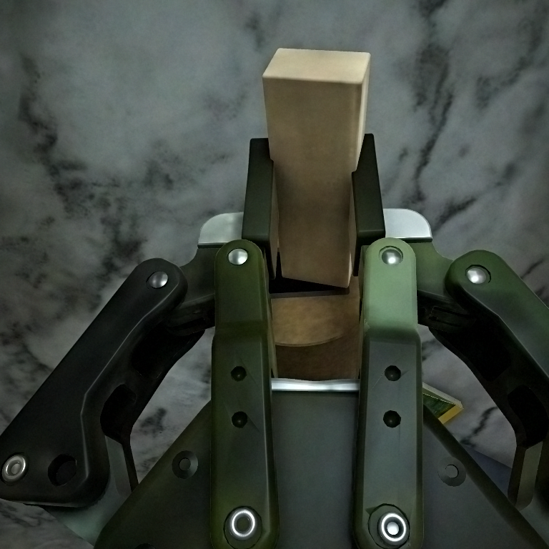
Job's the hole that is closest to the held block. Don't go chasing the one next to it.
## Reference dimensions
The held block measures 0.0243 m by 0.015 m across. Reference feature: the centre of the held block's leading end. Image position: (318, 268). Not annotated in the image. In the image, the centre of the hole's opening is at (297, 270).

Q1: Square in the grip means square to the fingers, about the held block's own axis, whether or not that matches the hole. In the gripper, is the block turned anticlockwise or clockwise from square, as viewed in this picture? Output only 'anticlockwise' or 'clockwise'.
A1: clockwise
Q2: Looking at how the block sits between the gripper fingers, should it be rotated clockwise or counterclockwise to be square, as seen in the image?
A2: Counterclockwise
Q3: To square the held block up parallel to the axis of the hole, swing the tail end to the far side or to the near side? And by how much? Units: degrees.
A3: 0°
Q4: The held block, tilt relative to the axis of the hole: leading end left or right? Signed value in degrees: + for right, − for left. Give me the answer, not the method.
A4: 0
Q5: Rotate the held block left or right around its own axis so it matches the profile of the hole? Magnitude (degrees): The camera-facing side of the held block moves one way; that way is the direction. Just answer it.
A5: 16° right
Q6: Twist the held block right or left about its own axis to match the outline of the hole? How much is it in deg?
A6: 16° right
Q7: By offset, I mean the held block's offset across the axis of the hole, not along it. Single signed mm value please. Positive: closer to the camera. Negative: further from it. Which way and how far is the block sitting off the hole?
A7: 1.7
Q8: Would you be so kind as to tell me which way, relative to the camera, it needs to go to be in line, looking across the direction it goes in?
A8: Away from the camera
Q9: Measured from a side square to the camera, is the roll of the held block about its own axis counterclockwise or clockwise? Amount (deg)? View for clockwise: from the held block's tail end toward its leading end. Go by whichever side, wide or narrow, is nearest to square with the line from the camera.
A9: 13° clockwise
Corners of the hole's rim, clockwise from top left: (258, 253), (334, 248), (339, 289), (257, 294)
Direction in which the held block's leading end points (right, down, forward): [0.08, 0.64, 0.76]
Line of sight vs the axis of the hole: 41°
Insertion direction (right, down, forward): [0.08, 0.65, 0.76]
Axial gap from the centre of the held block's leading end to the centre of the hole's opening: 3.0 mm
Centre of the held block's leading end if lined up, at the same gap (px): (297, 265)
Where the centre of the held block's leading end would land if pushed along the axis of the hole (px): (318, 273)
